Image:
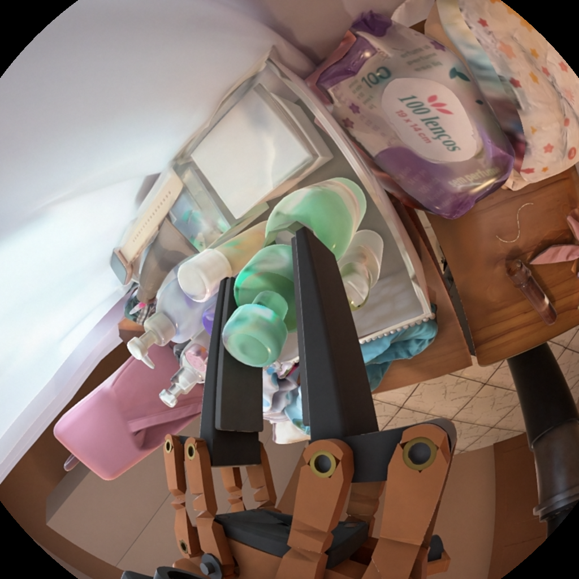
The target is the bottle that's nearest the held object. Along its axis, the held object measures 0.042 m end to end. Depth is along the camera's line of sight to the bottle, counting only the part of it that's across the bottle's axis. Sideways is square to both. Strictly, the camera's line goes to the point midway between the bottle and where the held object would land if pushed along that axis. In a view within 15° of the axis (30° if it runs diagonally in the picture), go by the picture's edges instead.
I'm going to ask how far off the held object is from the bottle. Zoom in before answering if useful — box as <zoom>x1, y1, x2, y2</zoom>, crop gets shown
<zoom>200, 190, 390, 380</zoom>
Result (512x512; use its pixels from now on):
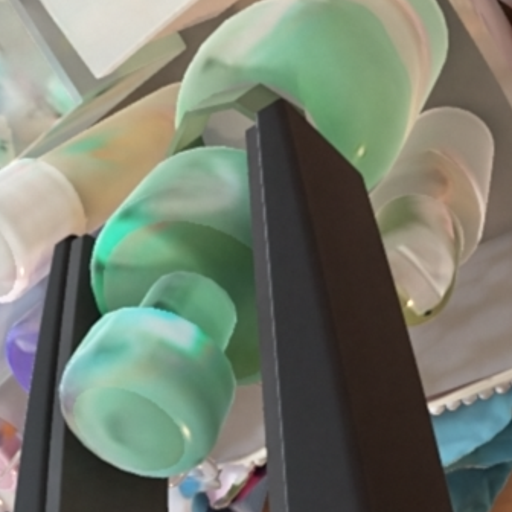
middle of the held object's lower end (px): (228, 242)
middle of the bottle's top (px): (229, 168)
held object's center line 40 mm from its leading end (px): (134, 418)
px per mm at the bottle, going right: 5.1
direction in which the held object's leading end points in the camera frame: [0.26, -0.54, 0.80]
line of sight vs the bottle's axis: 32 degrees
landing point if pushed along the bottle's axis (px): (279, 183)
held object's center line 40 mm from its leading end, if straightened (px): (94, 397)
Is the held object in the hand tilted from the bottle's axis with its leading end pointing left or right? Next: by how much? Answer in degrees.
left, 7 degrees
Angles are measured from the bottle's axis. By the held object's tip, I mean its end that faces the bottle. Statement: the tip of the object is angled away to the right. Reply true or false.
false
